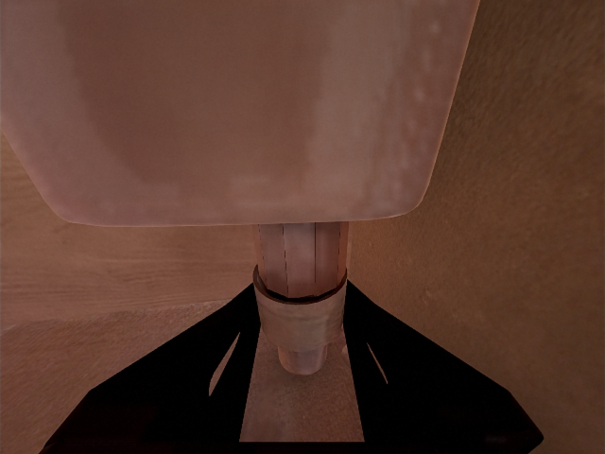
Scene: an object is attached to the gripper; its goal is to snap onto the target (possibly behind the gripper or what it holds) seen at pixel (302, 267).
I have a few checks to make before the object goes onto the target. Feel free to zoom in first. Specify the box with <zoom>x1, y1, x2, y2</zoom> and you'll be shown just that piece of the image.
<zoom>190, 210, 360, 380</zoom>
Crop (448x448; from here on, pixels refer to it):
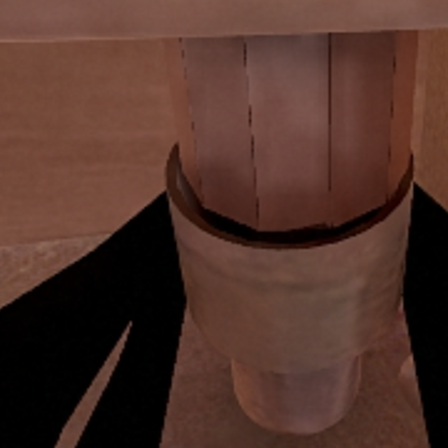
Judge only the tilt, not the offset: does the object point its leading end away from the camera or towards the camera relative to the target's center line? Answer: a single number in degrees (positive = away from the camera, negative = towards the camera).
-2
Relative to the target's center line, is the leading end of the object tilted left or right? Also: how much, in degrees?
Right, 1°
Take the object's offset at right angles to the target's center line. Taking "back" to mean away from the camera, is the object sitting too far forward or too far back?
too far back
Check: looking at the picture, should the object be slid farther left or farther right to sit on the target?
Farther right
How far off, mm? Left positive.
1.0 mm
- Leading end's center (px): (289, 153)
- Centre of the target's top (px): (295, 150)
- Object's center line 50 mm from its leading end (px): (295, 325)
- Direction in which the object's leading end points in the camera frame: [-0.02, -0.89, -0.46]
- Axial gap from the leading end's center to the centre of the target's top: 2.0 mm
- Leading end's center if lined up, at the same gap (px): (295, 159)
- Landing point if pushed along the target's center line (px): (289, 144)
